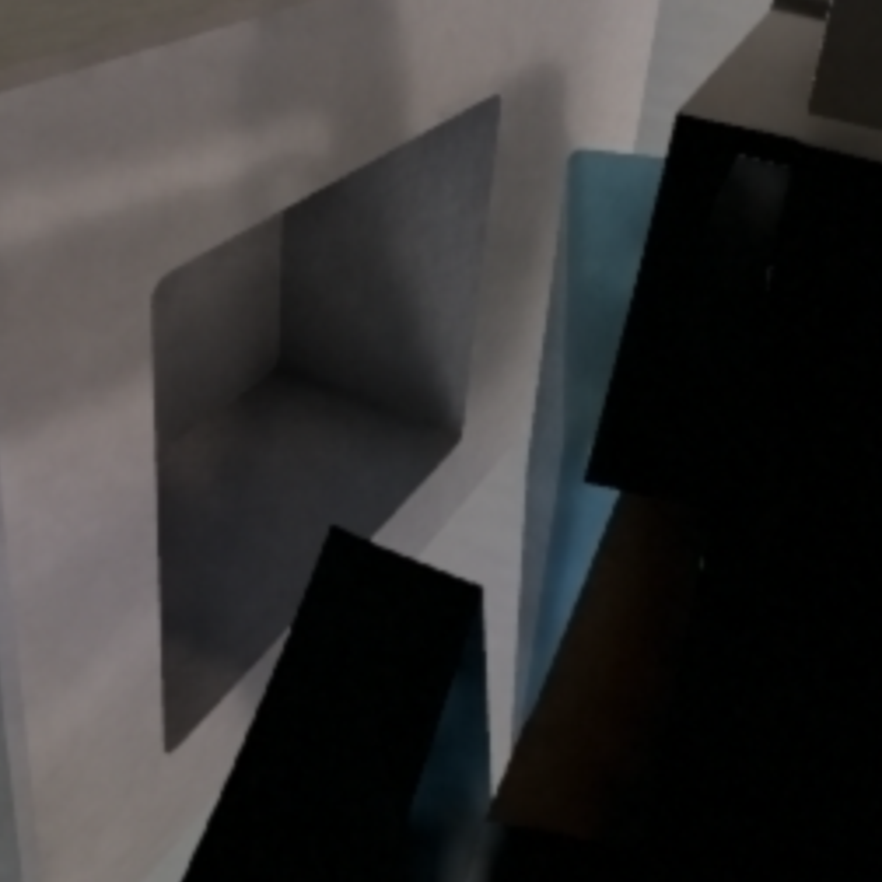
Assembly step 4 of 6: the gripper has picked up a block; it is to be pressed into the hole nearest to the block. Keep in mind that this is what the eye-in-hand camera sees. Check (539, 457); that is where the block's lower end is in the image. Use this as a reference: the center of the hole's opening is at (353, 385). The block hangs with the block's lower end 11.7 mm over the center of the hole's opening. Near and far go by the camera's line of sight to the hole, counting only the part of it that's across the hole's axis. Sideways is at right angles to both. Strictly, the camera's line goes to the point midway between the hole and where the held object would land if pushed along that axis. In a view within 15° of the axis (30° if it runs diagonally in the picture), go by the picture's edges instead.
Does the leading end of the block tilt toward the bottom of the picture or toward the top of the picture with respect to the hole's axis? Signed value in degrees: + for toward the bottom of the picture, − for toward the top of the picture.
18
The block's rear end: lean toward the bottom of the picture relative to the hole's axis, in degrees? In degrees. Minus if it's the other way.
-18
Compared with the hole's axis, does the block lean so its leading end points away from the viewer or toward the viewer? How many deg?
19 degrees toward
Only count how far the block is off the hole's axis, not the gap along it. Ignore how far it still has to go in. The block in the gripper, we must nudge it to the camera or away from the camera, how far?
To the camera, 4.1 mm.
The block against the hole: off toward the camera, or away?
away
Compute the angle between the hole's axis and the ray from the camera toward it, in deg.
64
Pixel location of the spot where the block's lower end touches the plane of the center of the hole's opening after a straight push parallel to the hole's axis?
(381, 393)
